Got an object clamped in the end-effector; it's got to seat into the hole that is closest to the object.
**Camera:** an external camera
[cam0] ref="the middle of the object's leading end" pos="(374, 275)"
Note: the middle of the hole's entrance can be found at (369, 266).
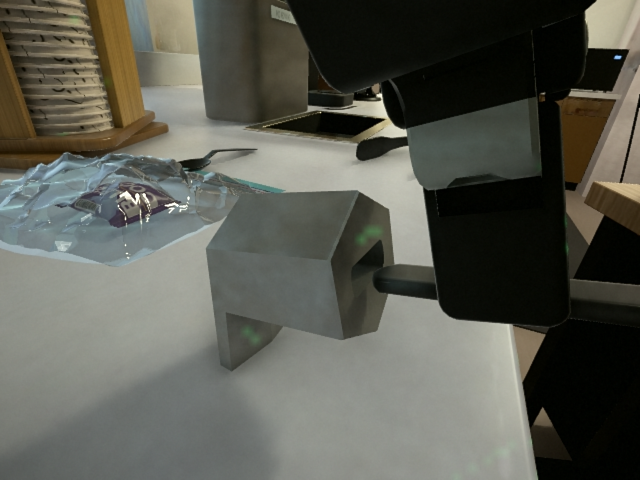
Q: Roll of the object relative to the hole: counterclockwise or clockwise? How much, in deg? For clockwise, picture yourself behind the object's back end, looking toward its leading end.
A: clockwise, 11°
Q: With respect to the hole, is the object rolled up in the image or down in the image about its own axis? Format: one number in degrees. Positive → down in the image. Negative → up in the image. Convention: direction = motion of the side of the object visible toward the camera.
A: -11
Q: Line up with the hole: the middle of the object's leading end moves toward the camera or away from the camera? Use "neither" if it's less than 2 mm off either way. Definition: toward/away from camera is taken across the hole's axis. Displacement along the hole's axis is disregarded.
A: neither
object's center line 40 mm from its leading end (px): (561, 296)
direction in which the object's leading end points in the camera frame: [-0.84, -0.04, 0.54]
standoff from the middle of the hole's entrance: 2.2 mm
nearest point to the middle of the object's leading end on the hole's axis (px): (376, 267)
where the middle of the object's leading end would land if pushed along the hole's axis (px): (367, 274)
